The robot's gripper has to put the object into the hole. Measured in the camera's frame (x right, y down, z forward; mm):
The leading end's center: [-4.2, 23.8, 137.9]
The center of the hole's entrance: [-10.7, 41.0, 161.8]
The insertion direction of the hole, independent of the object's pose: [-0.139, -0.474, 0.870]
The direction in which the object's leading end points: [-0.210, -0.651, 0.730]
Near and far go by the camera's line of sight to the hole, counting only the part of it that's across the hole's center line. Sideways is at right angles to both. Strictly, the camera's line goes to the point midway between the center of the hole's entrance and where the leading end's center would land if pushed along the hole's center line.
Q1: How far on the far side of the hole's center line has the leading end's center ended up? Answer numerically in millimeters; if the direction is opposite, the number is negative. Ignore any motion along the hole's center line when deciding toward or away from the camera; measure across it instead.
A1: -26
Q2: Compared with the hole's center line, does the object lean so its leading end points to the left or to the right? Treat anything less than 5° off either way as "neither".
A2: neither
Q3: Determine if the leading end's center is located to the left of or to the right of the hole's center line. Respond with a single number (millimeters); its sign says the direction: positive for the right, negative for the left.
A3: 7
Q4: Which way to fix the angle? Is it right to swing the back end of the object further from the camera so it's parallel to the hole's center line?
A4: no
